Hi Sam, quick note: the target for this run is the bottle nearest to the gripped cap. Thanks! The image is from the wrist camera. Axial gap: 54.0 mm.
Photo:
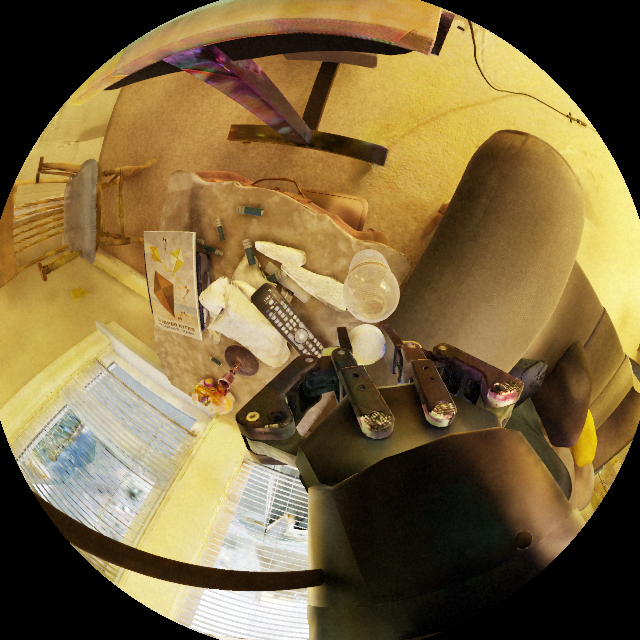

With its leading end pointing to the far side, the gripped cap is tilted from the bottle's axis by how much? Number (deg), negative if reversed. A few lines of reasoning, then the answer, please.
Leading end at (364, 342)
10 mm back along its center line: (367, 348)
If it were straight, that would be at (364, 349)
The difference has a component of 1.0 px to the near side
At about 1.18 px/mm, that's 1.0 / 1.18 = 0.8 mm
Its back end leans asin(0.8 / 10) = 5° that way, so its leading end points to the far side
=> 5

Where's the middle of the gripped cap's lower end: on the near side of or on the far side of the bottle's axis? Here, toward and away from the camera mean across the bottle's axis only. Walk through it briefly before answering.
Leading end at (364, 342), bottle at (372, 310)
Gap along the axis ≈ 54.0 mm
Pushed straight on, it lands at (365, 312)
Its miss has a component of 2.4 px to the far side
Scale that way ≈ 0.96 px/mm
Offset = 2.4 / 0.96 = 2.5 mm
=> far side
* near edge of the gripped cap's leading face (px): (363, 324)
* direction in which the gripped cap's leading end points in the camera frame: [-0.01, -0.35, 0.94]
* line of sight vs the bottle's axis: 24°
